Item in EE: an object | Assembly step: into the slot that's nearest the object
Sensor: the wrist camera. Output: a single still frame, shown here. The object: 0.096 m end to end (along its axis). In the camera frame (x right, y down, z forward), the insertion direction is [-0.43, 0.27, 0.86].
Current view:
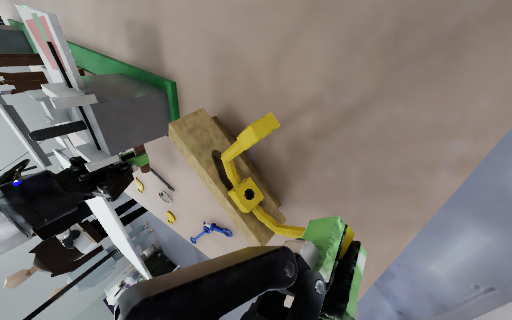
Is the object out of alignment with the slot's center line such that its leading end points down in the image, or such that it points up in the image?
up
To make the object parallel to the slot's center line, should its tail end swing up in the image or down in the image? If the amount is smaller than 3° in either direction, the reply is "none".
none
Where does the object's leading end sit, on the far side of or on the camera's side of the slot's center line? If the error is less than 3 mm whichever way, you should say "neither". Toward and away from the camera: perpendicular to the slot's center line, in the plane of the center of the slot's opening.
neither
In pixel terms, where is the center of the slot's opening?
(237, 182)
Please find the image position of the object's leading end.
(243, 195)
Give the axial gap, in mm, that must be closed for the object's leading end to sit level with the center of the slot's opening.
Can't tell exactly from this far: about 0 to 12 mm. A closer look would help.
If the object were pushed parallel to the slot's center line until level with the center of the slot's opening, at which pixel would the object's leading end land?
(242, 195)
